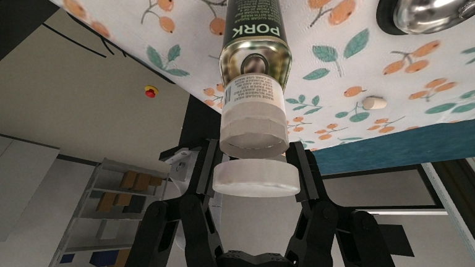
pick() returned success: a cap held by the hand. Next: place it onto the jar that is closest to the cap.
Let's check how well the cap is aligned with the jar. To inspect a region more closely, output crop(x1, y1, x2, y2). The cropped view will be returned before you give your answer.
crop(170, 100, 310, 240)
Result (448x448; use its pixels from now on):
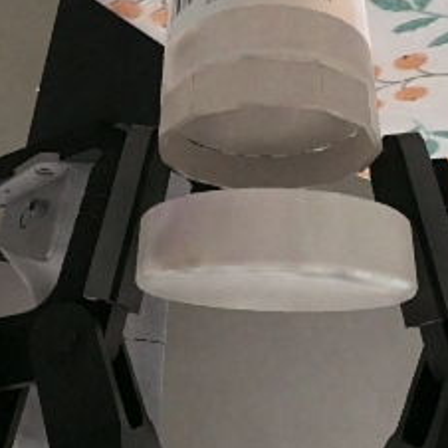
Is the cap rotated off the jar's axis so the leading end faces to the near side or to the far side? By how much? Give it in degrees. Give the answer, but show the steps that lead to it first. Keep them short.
If it were straight, the cap would be seen about 75° from end-on
It's seen about 75° from end-on
Its rear end leans 75 - 75 = 0°
Final answer: 0 degrees
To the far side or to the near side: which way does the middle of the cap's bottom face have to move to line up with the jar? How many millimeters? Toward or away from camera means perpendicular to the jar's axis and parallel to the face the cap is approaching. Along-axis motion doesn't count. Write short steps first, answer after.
Leading end at [272, 230], jar at [267, 155]
Gap along the axis ≈ 15.7 mm
Pushed straight on, it lands at [270, 161]
Its miss has a component of 5.9 px to the far side
Scale that way ≈ 1.76 px/mm
Offset = 5.9 / 1.76 = 3.4 mm
Final answer: Near side, 3.4 mm
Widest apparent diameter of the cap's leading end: 269 px
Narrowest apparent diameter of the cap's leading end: 71 px
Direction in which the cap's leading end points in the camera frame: [0.04, -0.88, 0.47]
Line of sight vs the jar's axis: 67 degrees
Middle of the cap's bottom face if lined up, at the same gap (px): [268, 226]
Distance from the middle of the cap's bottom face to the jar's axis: 3.4 mm
